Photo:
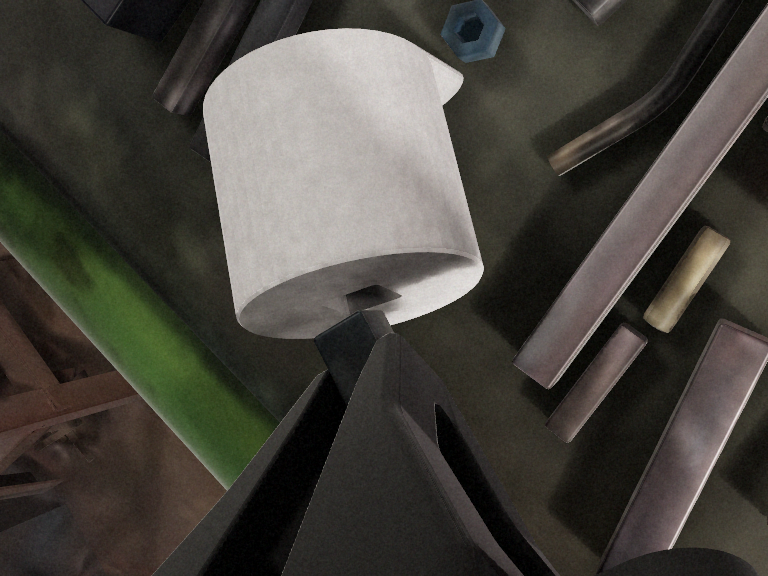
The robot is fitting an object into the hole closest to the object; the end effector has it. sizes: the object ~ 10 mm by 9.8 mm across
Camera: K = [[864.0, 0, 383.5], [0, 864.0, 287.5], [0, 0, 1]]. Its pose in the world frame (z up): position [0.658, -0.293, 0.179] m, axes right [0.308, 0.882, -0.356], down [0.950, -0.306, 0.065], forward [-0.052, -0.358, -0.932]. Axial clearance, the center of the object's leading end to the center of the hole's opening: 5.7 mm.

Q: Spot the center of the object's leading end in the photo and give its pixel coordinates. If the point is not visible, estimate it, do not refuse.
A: (347, 322)
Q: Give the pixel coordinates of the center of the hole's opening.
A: (362, 300)
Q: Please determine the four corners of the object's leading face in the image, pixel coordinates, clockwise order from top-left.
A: (310, 338), (360, 307), (382, 307), (335, 336)
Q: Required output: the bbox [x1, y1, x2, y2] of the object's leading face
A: [310, 307, 382, 338]
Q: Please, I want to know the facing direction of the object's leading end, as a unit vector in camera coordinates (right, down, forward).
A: [-0.46, -0.87, 0.19]
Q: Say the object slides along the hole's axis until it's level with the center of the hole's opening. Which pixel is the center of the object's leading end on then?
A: (340, 290)
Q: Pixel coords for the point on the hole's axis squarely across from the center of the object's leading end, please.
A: (368, 331)
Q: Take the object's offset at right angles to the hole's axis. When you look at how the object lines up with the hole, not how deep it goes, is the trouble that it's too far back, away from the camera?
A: No
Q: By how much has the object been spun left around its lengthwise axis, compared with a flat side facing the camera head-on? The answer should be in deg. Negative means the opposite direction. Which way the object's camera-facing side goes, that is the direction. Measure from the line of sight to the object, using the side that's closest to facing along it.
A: +21
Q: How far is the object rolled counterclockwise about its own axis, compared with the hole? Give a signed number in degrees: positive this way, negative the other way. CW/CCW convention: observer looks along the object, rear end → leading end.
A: -1
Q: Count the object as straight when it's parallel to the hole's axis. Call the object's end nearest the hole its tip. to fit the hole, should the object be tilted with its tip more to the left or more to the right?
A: right
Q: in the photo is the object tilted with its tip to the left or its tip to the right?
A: left
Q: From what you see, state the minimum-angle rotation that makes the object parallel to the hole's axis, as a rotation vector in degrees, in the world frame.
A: [3, -11, -12]
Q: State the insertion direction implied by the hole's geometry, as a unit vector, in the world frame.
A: [-0.96, 0.00, -0.26]
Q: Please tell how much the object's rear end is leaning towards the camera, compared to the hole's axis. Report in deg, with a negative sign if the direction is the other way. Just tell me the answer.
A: -5
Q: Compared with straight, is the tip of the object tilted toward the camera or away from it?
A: The tip is tilted 5° toward the camera.
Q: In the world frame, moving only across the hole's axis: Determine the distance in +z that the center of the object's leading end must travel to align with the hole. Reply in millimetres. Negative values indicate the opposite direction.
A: -8.4
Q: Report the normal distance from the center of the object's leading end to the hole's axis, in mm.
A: 8.8 mm
